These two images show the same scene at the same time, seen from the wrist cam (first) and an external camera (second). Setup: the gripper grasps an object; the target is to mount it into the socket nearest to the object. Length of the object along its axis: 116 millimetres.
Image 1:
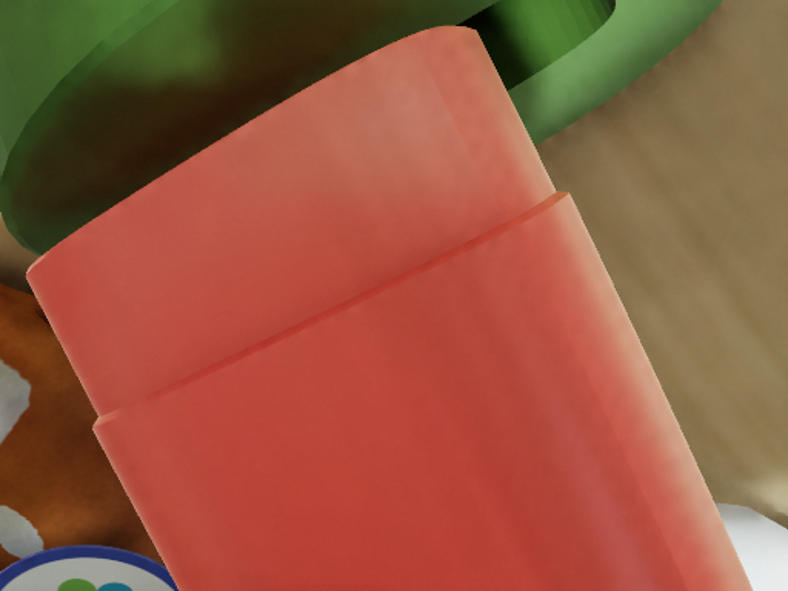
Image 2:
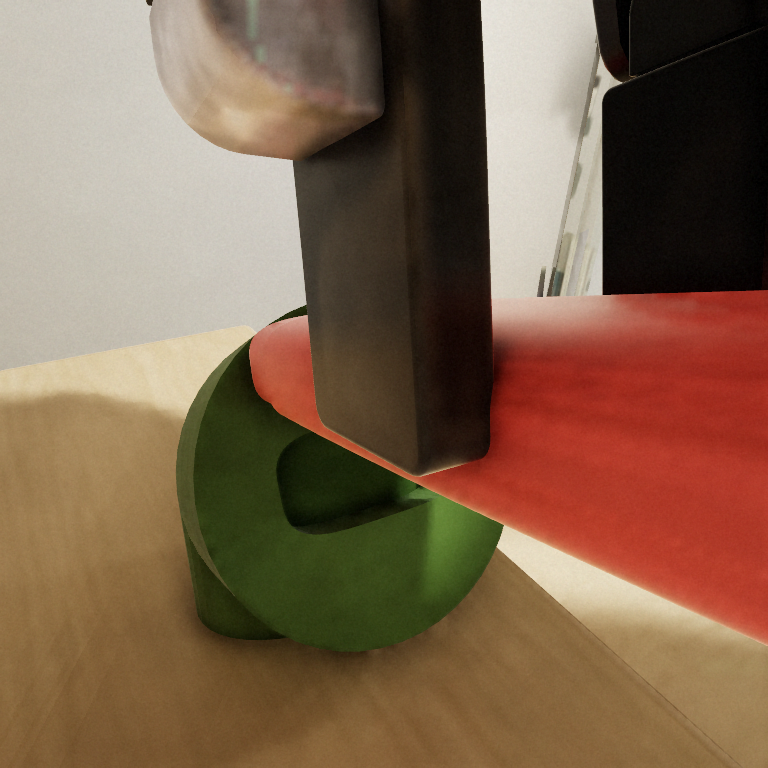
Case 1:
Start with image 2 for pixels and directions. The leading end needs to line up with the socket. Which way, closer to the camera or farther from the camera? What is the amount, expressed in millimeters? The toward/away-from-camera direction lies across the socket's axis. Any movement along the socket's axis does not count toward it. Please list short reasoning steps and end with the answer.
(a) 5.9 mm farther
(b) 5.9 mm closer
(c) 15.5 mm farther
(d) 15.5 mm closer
Image 2: leading end at [345, 353], socket at [376, 466]
Image 1: leading end at [237, 155], socket at [402, 112]
Let g be the gap along the axis, d the offset away from image 2's camera, and s the offset downward in image 2
s ≈ -25.3 mm
In image 2 it looks -8.1 mm out along the axis: 0.45 g + 0.87 d + 0.21 s = -8.1
In image 1 it looks -2.3 mm out along the axis: 0.95 g - 0.09 d + 0.31 s = -2.3
Solving: g = 5.3 mm, d = -5.9 mm
Final answer: a
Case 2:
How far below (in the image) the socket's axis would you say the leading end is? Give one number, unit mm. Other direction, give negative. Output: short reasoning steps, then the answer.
Leading end at [345, 353], socket at [376, 466]
Gap along the axis ≈ 5.3 mm
Pushed straight in, it lands at [335, 357]
Its miss has a component of 114.4 px up in the image
Scale that way ≈ 4.52 px/mm
Offset = 114.4 / 4.52 = 25.3 mm
Final answer: -25.3
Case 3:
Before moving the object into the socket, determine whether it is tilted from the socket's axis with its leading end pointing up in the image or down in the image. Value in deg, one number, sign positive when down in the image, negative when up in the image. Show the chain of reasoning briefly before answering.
Leading end at [345, 353]
50 mm back along its center line: [496, 378]
If it were straight, that would be at [496, 292]
The difference has a component of 84.7 px down in the image
At about 7.65 px/mm, that's 84.7 / 7.65 = 11.1 mm
Its rear end leans asin(11.1 / 50) = 13° that way, so its leading end points up in the image
Final answer: -13
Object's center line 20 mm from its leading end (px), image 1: [354, 385]
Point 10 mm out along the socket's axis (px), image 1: [442, 201]
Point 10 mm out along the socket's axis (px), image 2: [398, 467]
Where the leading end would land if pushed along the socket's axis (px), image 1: [212, 94]
